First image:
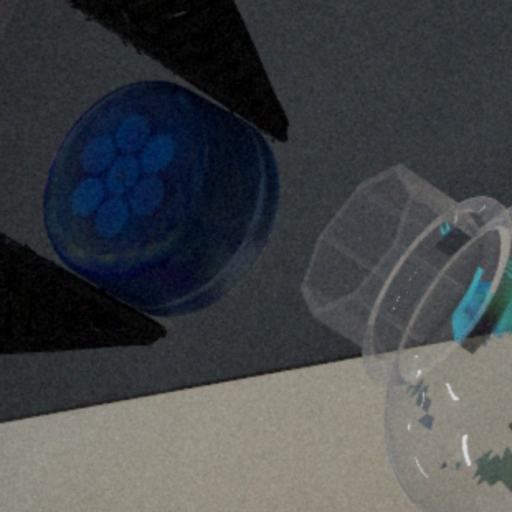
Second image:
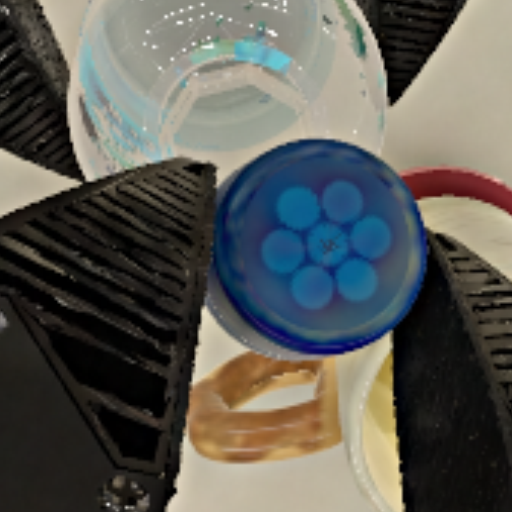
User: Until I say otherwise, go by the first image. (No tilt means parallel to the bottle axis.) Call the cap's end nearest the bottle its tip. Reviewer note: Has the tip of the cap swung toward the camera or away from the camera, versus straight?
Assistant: The tip has swung 25° away from the camera.

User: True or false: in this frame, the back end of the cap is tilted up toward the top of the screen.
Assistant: False

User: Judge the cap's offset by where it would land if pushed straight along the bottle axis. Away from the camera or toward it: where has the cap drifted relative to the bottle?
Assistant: Away from it

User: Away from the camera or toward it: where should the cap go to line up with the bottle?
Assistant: Toward it

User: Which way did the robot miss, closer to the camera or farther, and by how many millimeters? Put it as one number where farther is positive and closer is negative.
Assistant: +8.4 mm

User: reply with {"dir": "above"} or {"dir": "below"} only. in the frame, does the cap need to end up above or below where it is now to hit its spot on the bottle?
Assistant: {"dir": "above"}
